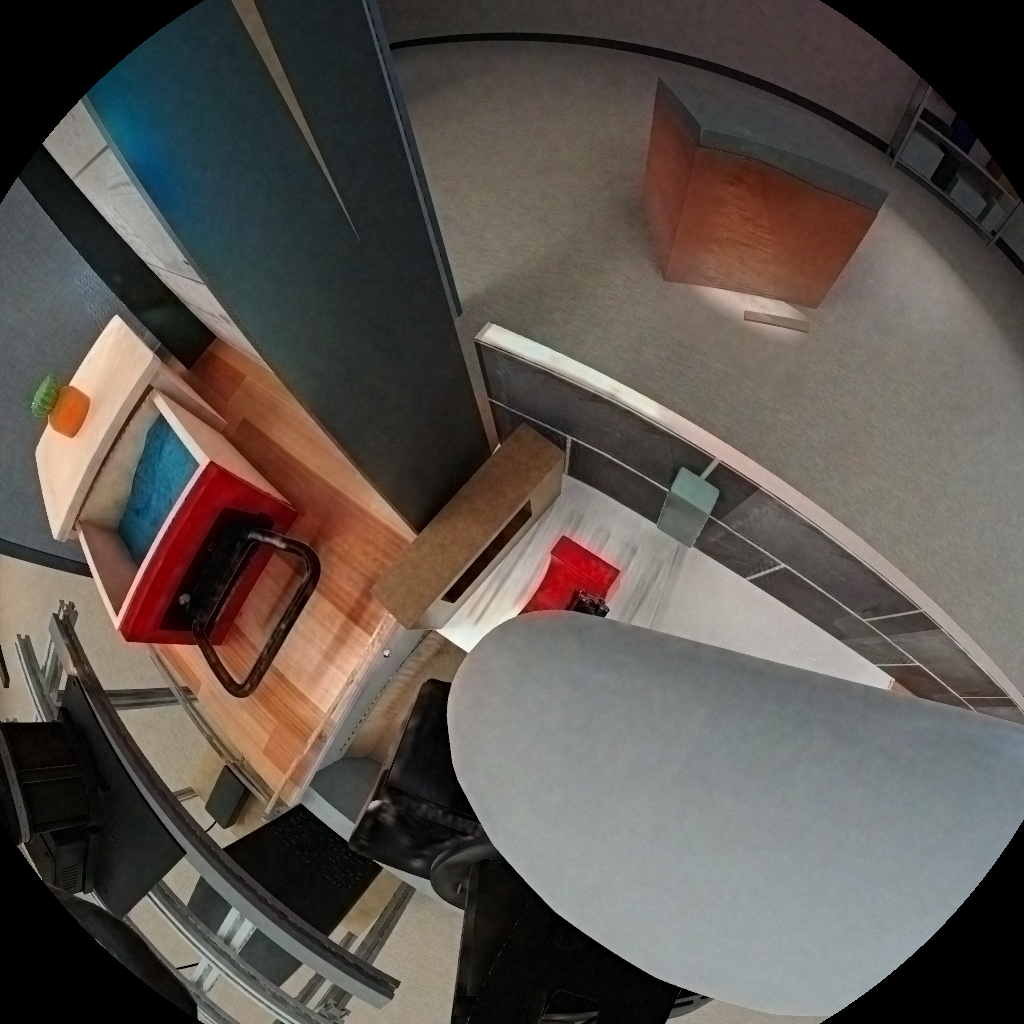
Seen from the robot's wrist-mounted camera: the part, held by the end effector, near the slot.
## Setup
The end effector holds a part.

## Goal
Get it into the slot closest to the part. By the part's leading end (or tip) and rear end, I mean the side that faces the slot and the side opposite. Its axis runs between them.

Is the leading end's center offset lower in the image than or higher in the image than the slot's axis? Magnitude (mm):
lower, 3 mm

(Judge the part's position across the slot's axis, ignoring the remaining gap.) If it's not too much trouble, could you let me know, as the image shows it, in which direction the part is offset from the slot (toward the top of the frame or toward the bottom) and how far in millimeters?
Toward the bottom of the frame, 3 mm

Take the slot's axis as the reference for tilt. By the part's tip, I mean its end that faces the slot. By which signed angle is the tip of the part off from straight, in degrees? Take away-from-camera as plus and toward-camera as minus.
+12°

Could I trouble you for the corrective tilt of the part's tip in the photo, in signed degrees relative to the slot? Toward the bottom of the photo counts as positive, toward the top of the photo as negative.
-5°

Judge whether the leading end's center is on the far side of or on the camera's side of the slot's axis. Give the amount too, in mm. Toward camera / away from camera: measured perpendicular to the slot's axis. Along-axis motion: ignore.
Can't tell exactly from this view: somewhere between 12 mm to the camera's side and 2 mm to the camera's side. A closer look or another angle would help.

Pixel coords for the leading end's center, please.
(528, 596)

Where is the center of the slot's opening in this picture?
(489, 554)

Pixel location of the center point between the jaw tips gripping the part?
(519, 658)

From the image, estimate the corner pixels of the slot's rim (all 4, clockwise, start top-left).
(530, 498), (532, 515), (453, 603), (439, 599)

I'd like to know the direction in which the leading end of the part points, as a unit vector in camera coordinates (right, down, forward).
[-0.76, -0.49, 0.42]

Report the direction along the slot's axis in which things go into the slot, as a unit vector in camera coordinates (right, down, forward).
[-0.75, -0.62, 0.24]

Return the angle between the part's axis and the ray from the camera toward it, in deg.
74°

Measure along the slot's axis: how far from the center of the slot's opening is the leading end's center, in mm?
28 mm

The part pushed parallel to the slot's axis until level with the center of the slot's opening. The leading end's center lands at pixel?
(483, 557)

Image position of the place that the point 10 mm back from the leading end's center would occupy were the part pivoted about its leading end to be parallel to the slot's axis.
(544, 611)
